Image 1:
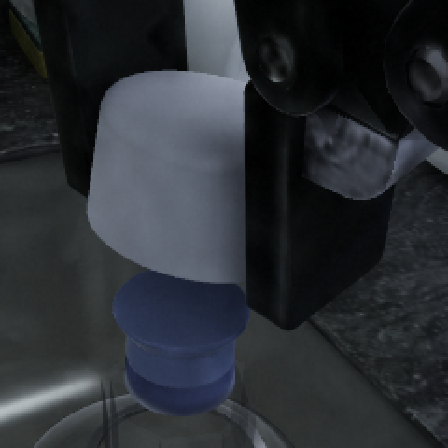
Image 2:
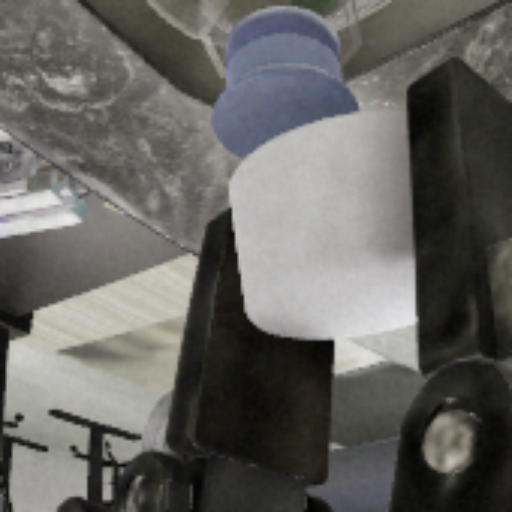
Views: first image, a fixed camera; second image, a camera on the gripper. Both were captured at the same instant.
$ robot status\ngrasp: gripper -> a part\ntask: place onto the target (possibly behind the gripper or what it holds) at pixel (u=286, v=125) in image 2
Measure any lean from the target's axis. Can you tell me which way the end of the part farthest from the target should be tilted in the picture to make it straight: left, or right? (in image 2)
Left
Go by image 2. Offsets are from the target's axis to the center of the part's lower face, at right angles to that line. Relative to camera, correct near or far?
Near
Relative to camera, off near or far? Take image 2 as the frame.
Far
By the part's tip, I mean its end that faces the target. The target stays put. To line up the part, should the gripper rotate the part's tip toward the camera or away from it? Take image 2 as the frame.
Rotate the tip 8° away from the camera.
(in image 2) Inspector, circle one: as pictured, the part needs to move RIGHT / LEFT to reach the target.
Left
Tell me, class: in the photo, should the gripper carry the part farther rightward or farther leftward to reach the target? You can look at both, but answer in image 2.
It should carry it farther leftward.
